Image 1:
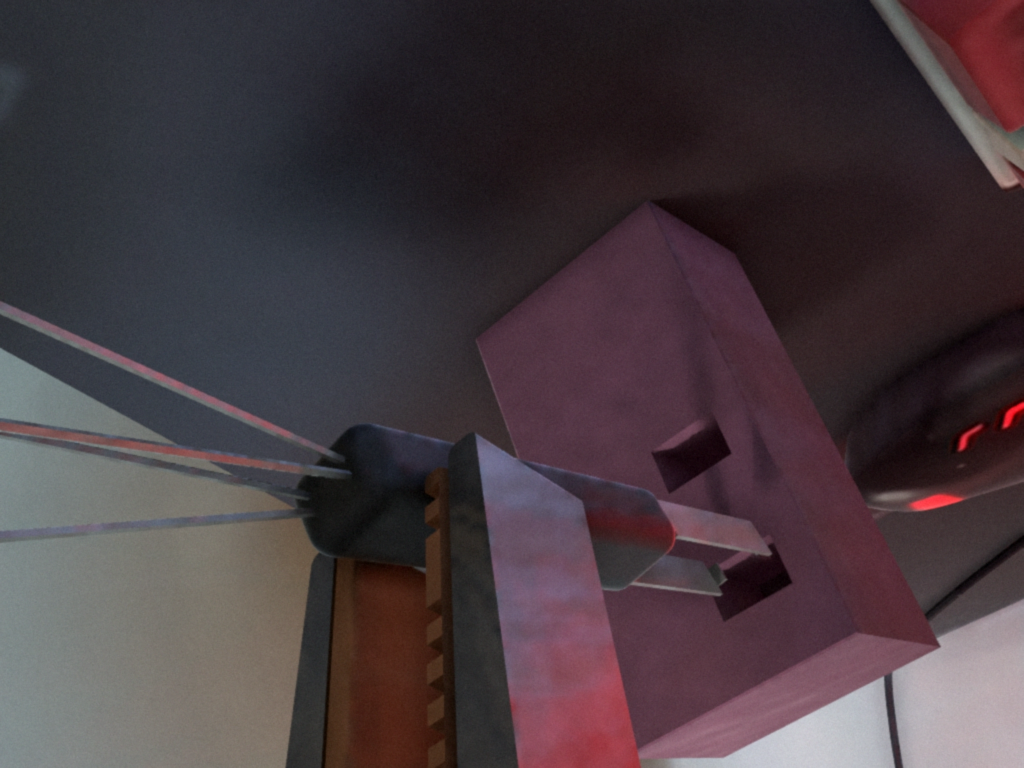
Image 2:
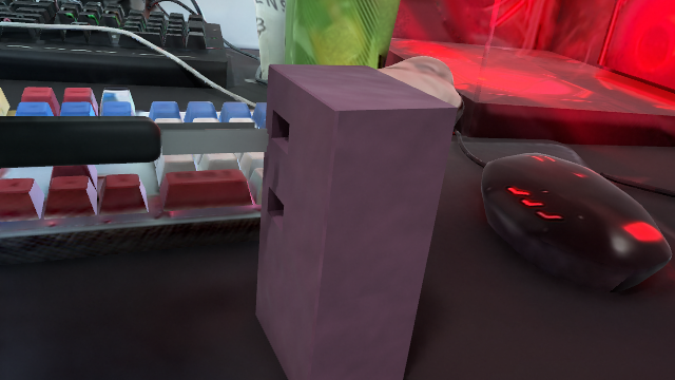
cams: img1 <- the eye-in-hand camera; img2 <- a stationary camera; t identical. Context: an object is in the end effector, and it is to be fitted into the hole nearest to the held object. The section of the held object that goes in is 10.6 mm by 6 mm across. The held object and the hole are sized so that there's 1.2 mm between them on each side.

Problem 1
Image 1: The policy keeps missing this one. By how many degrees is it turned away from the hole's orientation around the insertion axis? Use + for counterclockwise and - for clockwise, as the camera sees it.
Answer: 8°
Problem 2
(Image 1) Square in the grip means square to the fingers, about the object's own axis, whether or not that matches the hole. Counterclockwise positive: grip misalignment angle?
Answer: +7°
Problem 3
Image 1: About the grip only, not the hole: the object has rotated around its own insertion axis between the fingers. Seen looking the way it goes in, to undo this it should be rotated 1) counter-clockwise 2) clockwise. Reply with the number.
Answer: 2
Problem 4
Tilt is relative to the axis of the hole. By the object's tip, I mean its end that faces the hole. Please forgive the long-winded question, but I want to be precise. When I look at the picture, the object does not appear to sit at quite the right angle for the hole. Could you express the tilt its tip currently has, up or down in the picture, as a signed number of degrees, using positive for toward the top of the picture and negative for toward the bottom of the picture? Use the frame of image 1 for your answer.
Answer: +2°
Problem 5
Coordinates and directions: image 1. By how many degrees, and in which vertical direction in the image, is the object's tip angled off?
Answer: 2° up
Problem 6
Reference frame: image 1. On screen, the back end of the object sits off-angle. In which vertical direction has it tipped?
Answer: Down
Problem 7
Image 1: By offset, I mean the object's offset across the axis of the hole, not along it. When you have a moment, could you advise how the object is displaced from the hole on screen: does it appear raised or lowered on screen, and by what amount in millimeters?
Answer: Raised, 3 mm
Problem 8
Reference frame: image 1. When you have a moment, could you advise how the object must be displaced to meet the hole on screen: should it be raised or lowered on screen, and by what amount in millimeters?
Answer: Lowered, 3 mm
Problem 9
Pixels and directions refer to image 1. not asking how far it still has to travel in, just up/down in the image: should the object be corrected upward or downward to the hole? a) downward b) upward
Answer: a
